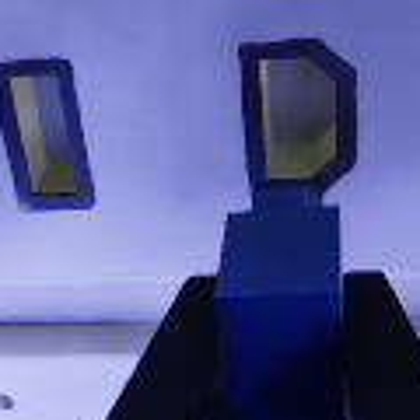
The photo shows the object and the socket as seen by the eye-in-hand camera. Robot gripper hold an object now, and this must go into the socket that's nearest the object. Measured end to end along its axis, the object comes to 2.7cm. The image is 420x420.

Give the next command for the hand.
Shift the object 2.9 mm nearer to the camera. Then slide it straight in.

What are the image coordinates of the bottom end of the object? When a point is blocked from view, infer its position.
[293, 238]

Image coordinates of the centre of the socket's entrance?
[299, 121]

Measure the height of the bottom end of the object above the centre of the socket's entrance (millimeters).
26.3 mm

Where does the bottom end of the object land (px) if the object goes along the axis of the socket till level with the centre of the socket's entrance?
[301, 140]

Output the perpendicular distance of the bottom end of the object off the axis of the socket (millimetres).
2.9 mm
